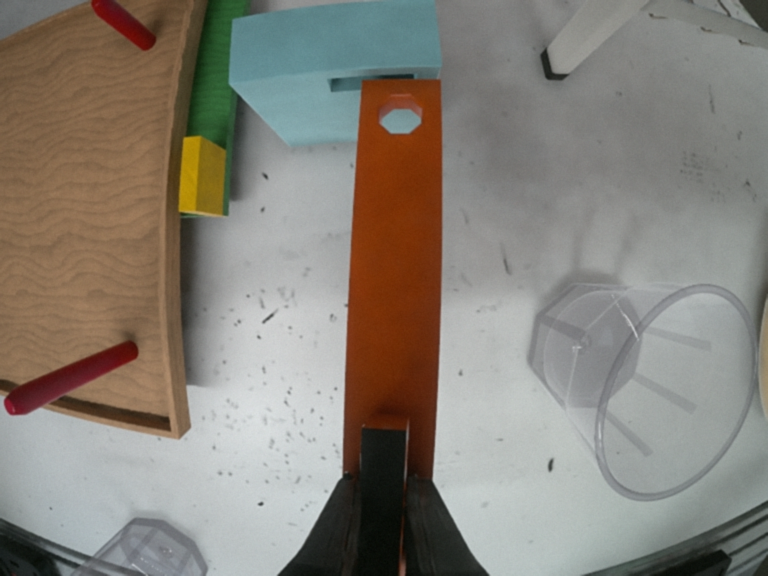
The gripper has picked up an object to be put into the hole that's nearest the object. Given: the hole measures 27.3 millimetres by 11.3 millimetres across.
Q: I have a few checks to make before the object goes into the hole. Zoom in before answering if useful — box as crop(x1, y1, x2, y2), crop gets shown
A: crop(220, 10, 610, 400)
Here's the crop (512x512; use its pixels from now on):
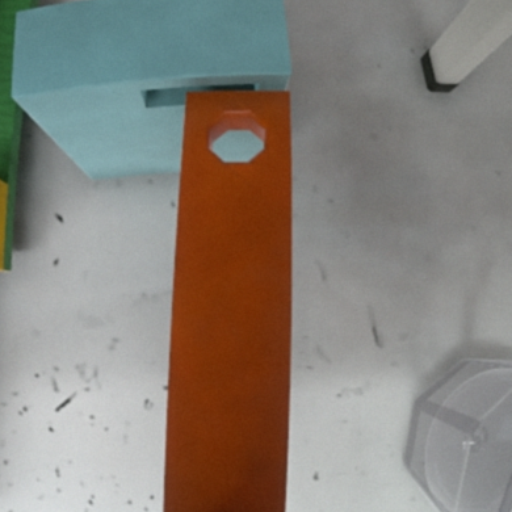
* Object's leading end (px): (238, 99)
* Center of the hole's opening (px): (200, 95)
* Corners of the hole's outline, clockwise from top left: (140, 90), (259, 83), (255, 101), (146, 108)
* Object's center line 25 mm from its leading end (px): (236, 191)
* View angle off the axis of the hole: 67 deg
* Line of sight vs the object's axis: 55 deg
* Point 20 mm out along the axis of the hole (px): (204, 173)
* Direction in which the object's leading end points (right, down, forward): [0.04, -0.99, 0.11]
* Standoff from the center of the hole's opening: 2 mm
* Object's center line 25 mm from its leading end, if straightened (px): (245, 199)
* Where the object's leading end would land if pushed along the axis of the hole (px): (238, 92)
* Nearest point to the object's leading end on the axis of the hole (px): (200, 102)

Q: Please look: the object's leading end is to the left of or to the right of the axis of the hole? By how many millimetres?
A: 9 mm right

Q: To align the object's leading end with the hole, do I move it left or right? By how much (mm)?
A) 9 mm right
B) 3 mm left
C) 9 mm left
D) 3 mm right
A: C

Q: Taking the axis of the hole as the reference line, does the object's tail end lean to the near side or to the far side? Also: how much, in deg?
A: 13 deg to the near side

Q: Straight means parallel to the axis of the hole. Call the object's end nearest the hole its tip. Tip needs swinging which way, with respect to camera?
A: Toward the camera.

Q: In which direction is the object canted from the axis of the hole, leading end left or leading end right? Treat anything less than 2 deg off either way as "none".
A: Right

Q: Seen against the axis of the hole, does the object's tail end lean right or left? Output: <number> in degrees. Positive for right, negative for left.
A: -5

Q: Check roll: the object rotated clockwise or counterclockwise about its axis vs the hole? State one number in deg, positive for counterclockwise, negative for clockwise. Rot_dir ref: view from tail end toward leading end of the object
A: +5

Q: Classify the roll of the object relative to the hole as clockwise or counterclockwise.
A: Counterclockwise

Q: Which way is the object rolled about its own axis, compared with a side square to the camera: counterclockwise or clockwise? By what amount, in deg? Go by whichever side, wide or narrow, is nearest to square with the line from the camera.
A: 4 deg counterclockwise
